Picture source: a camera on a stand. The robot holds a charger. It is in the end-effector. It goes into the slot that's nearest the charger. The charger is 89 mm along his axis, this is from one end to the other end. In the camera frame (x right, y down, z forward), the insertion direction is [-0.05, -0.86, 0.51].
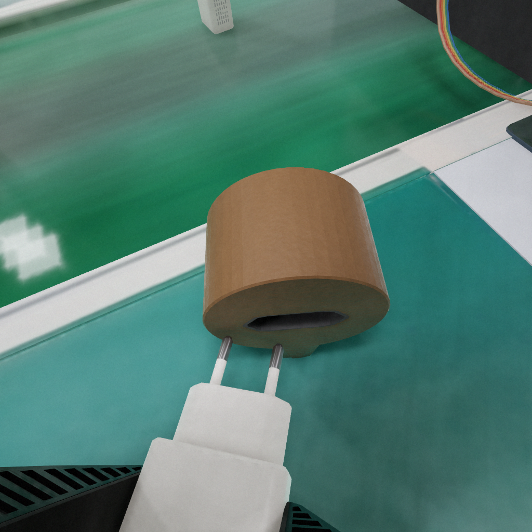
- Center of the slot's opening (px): (295, 321)
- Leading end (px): (253, 340)
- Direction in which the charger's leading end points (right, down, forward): [0.20, -0.79, 0.58]
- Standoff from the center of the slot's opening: 5.1 mm
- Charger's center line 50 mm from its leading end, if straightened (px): (260, 513)
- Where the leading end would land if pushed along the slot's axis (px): (253, 327)
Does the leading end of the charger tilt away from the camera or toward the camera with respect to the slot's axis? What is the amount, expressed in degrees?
Away, 6°
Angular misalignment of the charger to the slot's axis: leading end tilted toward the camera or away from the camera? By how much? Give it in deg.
Away, 6°
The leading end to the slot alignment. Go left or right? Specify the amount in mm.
Right, 15.4 mm
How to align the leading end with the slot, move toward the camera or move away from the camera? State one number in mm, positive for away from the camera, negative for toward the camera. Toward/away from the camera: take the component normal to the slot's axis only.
-2.7
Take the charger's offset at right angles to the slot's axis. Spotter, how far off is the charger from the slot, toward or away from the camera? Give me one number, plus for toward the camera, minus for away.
-2.7 mm
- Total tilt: 16°
